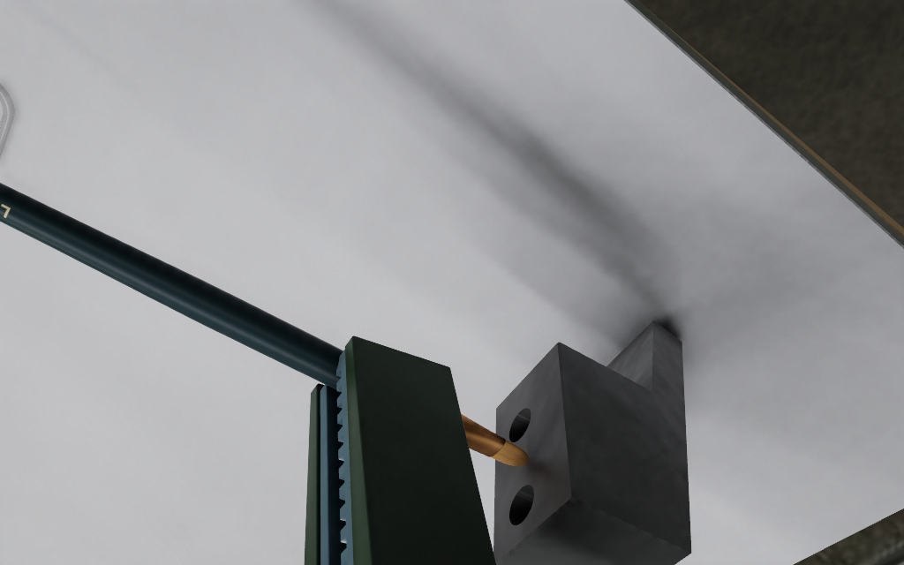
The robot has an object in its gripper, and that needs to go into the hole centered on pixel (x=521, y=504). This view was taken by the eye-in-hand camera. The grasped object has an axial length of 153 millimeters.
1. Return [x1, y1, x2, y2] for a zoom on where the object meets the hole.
[390, 365, 590, 565]
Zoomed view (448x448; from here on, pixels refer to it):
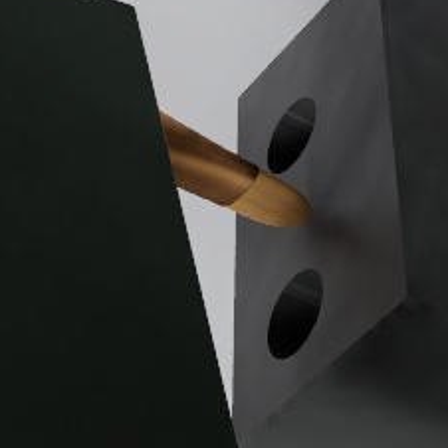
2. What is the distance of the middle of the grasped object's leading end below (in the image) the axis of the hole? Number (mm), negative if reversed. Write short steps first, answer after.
Leading end at [308, 220], hole at [294, 313]
Gap along the axis ≈ 0.3 mm
Pushed straight in, it lands at [310, 221]
Its miss has a component of 90.2 px up in the image
Scale that way ≈ 10.15 px/mm
Offset = 90.2 / 10.15 = 8.9 mm
Answer: -8.9
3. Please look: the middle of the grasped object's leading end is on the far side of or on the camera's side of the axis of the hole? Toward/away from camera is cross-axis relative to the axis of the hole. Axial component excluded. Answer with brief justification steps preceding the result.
Leading end at [308, 220], hole at [294, 313]
Gap along the axis ≈ 0.3 mm
Pushed straight in, it lands at [310, 221]
Its miss has a component of 20.1 px away from the camera
Scale that way ≈ 4.59 px/mm
Offset = 20.1 / 4.59 = 4.4 mm
Answer: far side
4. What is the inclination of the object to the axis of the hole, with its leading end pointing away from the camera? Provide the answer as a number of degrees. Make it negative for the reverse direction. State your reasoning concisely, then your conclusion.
If it were straight, the object would be seen about 64° from end-on
It's seen about 62° from end-on
Its rear end leans 64 - 62 = 2° towards the camera, so its leading end points away from the camera
Answer: +2
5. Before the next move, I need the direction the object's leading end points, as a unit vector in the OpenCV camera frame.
[0.84, 0.47, 0.28]
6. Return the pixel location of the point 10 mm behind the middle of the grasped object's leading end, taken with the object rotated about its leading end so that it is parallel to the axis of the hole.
[226, 181]
